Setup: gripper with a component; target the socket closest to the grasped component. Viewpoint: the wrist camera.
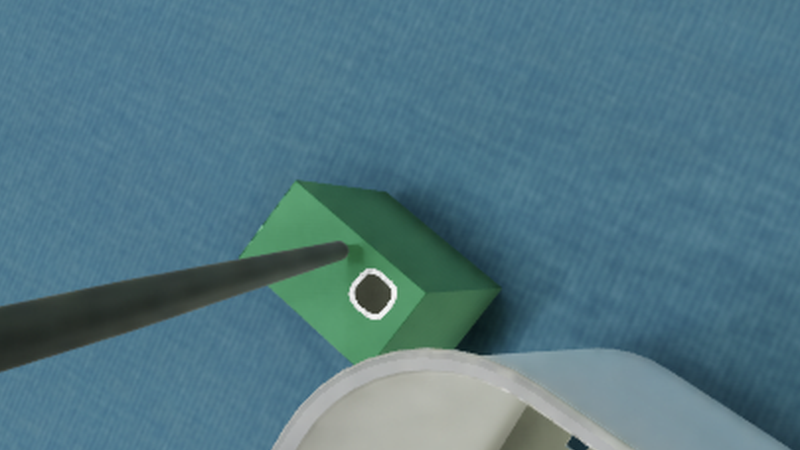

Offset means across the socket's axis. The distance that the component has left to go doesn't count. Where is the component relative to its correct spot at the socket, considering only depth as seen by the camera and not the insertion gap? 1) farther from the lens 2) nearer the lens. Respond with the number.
1
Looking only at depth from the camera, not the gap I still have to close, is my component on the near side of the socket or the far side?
It's on the far side.
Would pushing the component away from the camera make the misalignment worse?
Yes
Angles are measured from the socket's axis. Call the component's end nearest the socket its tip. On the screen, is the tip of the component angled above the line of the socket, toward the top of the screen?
Yes
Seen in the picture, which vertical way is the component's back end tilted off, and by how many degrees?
Down, 5°
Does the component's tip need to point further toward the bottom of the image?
Yes
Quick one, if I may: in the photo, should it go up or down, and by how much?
Down, 8 mm
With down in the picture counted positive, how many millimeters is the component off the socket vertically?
-8 mm
